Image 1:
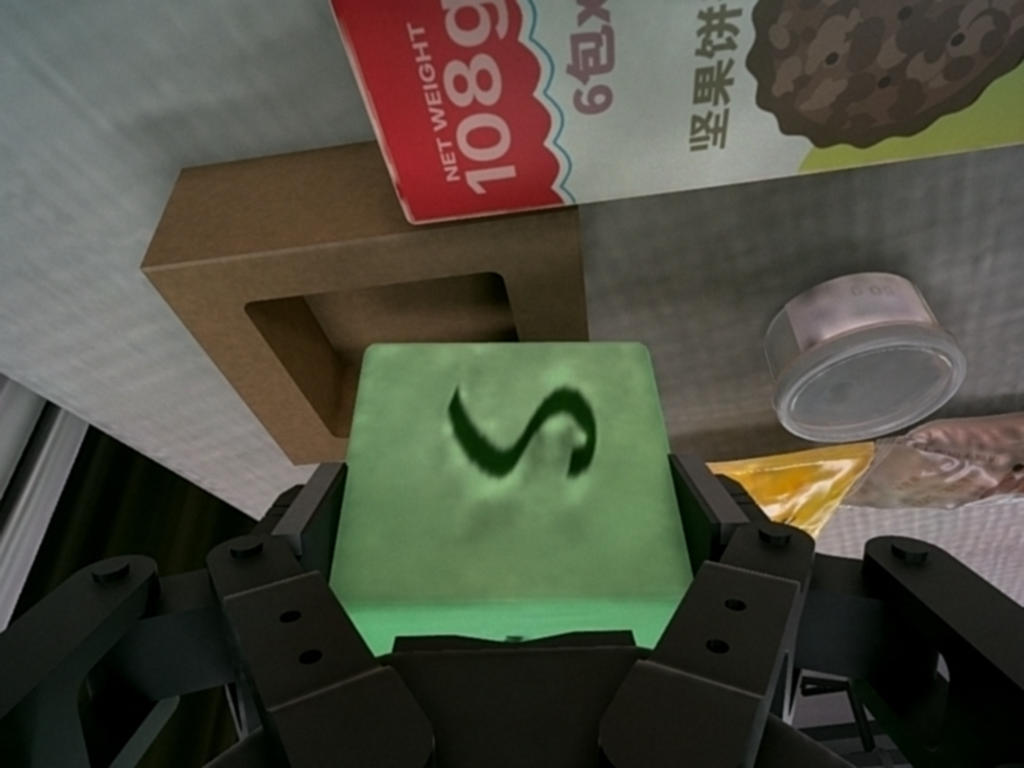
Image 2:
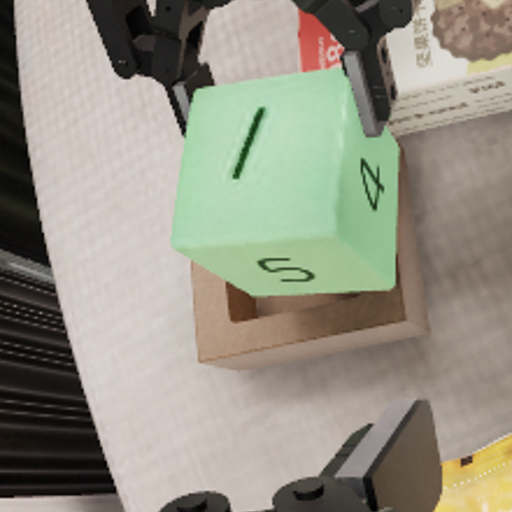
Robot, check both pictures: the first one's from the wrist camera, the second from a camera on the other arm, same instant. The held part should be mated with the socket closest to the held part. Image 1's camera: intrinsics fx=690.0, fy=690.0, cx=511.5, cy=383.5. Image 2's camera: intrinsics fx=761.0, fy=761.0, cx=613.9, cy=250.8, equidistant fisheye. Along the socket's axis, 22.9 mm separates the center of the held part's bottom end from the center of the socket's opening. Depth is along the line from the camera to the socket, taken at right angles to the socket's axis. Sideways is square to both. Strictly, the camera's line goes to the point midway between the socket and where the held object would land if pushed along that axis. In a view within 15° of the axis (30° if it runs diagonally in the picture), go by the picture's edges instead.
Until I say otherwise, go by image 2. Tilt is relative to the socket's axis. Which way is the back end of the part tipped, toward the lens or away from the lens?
Away from the lens
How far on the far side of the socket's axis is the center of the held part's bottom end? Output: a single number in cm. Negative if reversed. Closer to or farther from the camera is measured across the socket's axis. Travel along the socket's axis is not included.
-2.52
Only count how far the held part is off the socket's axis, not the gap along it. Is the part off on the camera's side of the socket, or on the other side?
the camera's side
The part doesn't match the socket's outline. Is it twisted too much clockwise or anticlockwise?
clockwise
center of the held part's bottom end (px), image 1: (509,424)
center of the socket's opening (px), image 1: (405,367)
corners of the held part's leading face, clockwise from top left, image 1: (365,340), (653,338), (618,489), (396,492)
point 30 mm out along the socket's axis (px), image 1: (399,450)
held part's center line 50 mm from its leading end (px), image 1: (513,589)
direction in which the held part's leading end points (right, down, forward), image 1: [-0.02, -0.75, 0.67]
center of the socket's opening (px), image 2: (285,240)
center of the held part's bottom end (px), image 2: (324,220)
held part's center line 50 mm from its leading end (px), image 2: (276,175)
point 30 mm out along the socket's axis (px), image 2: (257,224)
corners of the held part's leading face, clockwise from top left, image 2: (264,158), (403,144), (395,290), (248,297)
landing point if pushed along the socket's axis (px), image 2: (342,233)
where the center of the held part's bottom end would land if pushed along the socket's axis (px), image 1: (507,362)
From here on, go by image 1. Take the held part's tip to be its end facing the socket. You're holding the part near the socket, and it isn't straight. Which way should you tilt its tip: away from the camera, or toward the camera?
toward
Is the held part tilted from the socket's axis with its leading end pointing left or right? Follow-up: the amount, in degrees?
right, 1 degree
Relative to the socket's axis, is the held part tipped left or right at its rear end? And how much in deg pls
left, 1 degree
